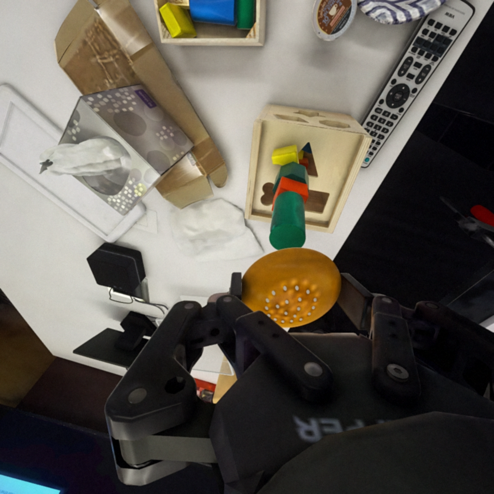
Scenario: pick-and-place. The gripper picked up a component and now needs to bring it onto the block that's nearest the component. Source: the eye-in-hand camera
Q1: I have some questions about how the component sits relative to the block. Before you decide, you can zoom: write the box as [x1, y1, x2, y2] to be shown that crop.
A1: [220, 170, 390, 340]
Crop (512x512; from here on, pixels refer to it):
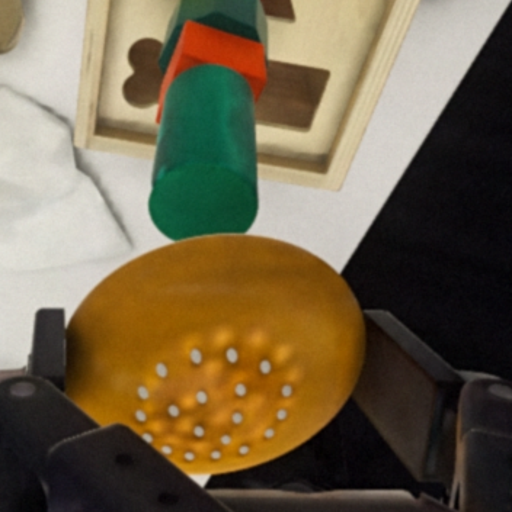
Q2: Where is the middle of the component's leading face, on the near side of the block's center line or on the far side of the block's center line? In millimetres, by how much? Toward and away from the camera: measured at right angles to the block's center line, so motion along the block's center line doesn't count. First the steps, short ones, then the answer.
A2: Leading end at [206, 351], block at [202, 209]
Gap along the axis ≈ 42.4 mm
Pushed straight on, it lands at [211, 239]
Its miss has a component of 29.5 px to the far side
Scale that way ≈ 2.76 px/mm
Offset = 29.5 / 2.76 = 10.7 mm
Final answer: Far side, 10.7 mm
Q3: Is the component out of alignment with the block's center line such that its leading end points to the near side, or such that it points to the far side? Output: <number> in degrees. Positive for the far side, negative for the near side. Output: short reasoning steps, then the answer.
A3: Leading end at [206, 351]
10 mm back along its center line: [215, 383]
If it were straight, that would be at [204, 384]
The difference has a component of 1.5 px to the near side
At about 2.78 px/mm, that's 1.5 / 2.78 = 0.5 mm
Its back end leans asin(0.5 / 10) = 3° that way, so its leading end points to the far side
Final answer: 3
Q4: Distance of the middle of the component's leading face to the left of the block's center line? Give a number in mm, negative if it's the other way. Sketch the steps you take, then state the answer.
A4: Leading end at [206, 351], block at [202, 209]
Gap along the axis ≈ 42.4 mm
Pushed straight on, it lands at [211, 239]
Its miss has a component of 10.2 px right
Scale that way ≈ 3.59 px/mm
Offset = 10.2 / 3.59 = 2.8 mm
Final answer: -2.8
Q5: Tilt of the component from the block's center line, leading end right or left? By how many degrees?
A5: Left, 14°
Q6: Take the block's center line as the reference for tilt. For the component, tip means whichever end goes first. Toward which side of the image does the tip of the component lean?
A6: Left
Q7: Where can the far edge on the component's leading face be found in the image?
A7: [202, 444]
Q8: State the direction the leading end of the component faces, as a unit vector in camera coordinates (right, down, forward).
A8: [-0.07, -0.58, 0.81]
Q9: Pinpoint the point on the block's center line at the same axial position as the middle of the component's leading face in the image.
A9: [195, 319]
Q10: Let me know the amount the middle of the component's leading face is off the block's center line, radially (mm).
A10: 11.1 mm
